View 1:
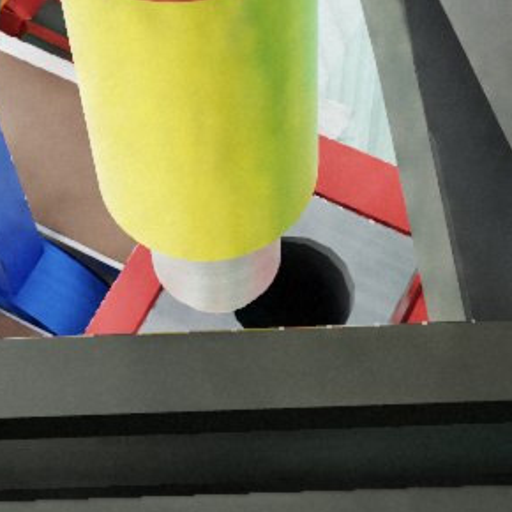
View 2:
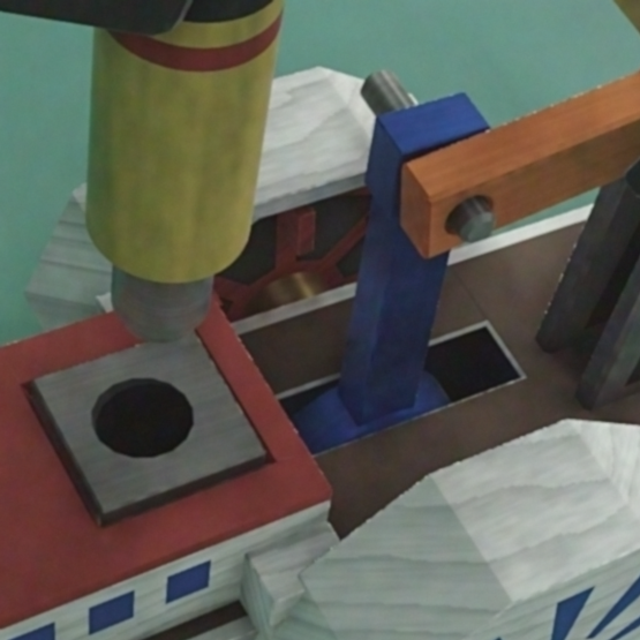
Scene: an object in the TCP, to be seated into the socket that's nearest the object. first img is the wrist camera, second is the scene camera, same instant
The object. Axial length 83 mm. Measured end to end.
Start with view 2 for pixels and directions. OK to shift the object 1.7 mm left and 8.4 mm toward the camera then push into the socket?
No. Tilt the object's top 2° away from the camera, pivoting on its lower end. Then make that move, and slide it straight in.
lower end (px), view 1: (217, 265)
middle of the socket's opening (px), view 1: (291, 291)
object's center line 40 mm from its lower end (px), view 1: (196, 54)
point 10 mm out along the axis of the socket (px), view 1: (289, 254)
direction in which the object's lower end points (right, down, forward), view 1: [0.09, 0.60, 0.79]
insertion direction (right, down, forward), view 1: [0.11, 0.56, 0.82]
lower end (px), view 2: (159, 310)
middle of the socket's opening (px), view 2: (142, 417)
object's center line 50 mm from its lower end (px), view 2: (182, 73)
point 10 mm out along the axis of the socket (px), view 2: (144, 377)
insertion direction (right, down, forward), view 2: [-0.21, 0.60, 0.77]
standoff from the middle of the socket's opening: 15.0 mm
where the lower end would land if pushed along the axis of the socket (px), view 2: (156, 372)
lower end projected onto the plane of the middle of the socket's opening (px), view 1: (226, 320)

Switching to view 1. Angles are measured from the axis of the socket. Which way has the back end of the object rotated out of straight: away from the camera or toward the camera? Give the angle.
Away from the camera, 3°

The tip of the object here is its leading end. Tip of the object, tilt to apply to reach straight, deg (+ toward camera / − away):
-3°
